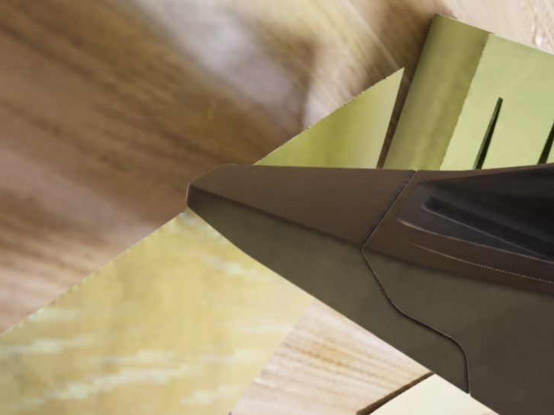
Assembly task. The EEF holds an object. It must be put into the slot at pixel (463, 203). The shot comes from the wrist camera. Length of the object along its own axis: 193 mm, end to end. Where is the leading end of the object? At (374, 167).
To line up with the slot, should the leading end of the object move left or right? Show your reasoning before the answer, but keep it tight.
Leading end at (374, 167), slot at (463, 203)
Gap along the axis ≈ 6.8 mm
Pushed straight in, it lands at (380, 164)
Its miss has a component of 83.9 px left
Scale that way ≈ 2.56 px/mm
Offset = 83.9 / 2.56 = 32.8 mm
Final answer: right
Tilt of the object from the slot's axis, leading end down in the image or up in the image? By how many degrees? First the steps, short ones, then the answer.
Leading end at (374, 167)
50 mm back along its center line: (323, 222)
If it were straight, that would be at (320, 198)
The difference has a component of 24.2 px down in the image
At about 3.23 px/mm, that's 24.2 / 3.23 = 7.5 mm
Its rear end leans asin(7.5 / 50) = 9° that way, so its leading end points up in the image
Final answer: up, 9°
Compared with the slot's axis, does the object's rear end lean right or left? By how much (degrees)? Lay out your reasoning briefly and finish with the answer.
Leading end at (374, 167)
50 mm back along its center line: (323, 222)
If it were straight, that would be at (320, 198)
The difference has a component of 2.3 px right
At about 3.06 px/mm, that's 2.3 / 3.06 = 0.8 mm
Its rear end leans asin(0.8 / 50) = 1° that way, so its leading end points left
Final answer: right, 1°
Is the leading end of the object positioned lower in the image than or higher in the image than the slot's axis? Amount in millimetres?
higher, 12.6 mm
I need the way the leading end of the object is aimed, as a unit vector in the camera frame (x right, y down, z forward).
[0.33, -0.27, 0.90]
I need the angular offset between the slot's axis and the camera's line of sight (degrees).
18°
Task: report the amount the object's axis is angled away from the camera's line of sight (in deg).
27°
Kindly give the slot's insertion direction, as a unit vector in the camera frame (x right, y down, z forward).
[0.35, -0.13, 0.93]
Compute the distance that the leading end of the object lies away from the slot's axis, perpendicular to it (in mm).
35.1 mm
